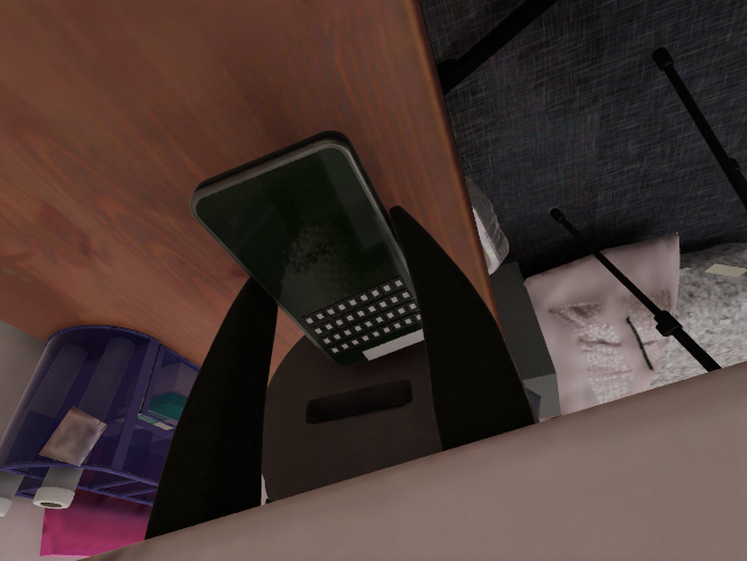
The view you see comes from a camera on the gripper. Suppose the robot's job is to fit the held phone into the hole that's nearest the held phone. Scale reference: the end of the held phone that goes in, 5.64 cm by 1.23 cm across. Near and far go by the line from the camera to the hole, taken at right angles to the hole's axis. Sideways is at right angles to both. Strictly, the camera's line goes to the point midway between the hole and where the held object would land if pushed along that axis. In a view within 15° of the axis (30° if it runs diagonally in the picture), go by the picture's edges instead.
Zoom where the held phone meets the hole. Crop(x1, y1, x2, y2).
crop(190, 130, 560, 500)
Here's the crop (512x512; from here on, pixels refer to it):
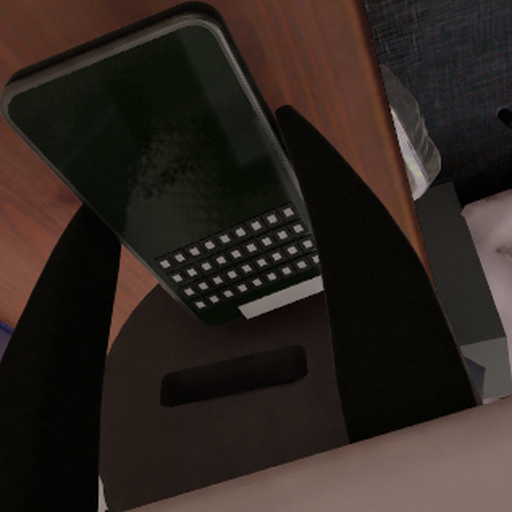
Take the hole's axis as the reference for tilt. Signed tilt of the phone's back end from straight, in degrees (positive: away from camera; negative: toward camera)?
+11.5°
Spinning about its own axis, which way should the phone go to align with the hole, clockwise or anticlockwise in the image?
It should go clockwise.
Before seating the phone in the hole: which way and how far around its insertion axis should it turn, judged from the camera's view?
clockwise 5.6°
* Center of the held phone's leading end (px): [277, 296]
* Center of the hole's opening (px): [230, 376]
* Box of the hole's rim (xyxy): [160, 345, 307, 406]
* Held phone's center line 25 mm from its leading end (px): [243, 250]
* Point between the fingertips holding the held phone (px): [196, 173]
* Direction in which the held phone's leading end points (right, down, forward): [0.46, 0.67, 0.58]
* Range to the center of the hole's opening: 22.2 cm
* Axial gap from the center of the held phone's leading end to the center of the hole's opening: 18.5 mm
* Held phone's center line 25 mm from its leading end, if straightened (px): [249, 260]
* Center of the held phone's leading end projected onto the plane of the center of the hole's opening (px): [295, 319]
